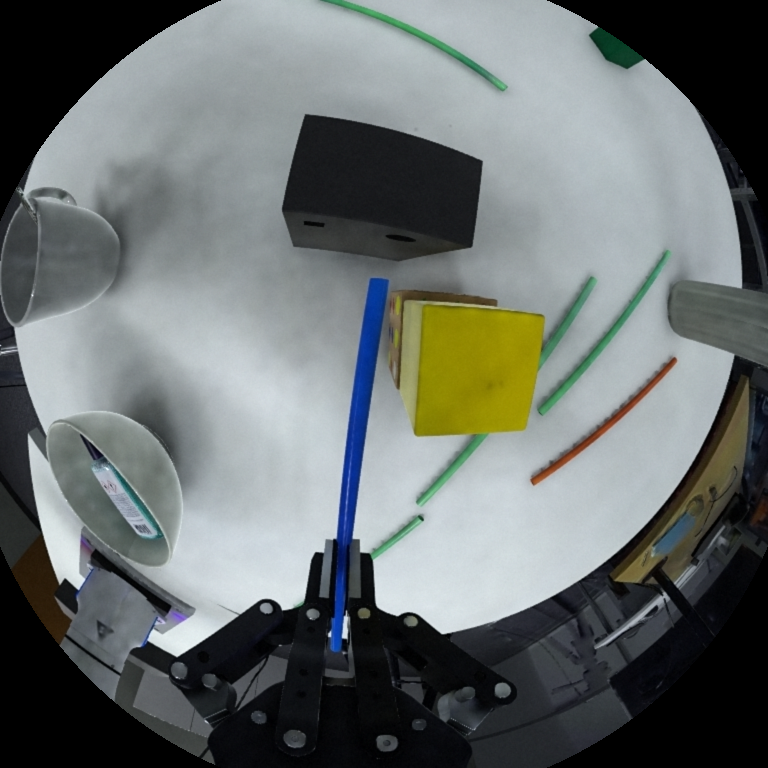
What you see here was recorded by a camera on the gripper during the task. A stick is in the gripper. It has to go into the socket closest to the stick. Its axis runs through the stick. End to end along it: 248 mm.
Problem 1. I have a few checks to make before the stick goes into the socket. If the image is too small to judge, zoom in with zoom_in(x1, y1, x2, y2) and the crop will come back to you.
zoom_in(310, 210, 460, 360)
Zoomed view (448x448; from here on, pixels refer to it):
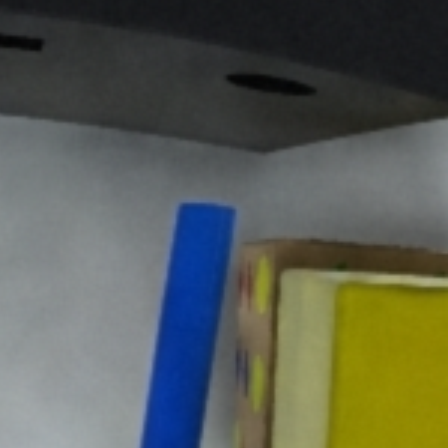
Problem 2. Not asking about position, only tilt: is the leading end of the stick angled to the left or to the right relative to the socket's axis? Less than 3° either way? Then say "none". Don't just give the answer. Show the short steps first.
Leading end at [207, 206]
30 mm back along its center line: [176, 425]
If it were straight, that would be at [175, 421]
The difference has a component of 1.7 px to the right
At about 7.3 px/mm, that's 1.7 / 7.3 = 0.2 mm
Its rear end leans asin(0.2 / 30) = 0° that way
So: none
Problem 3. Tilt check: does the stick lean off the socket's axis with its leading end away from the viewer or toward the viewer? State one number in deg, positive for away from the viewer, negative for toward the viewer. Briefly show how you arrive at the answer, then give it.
If it were straight, the stick would be seen about 87° from end-on
It's seen about 79° from end-on
Its rear end leans 87 - 79 = 8° toward the viewer, so its leading end points away from the viewer
So: +8
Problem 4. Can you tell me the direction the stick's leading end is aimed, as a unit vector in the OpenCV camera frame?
[0.14, -0.98, -0.16]
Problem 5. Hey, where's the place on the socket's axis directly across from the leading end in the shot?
[250, 213]
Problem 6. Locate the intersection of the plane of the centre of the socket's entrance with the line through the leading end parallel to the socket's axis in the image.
[228, 75]
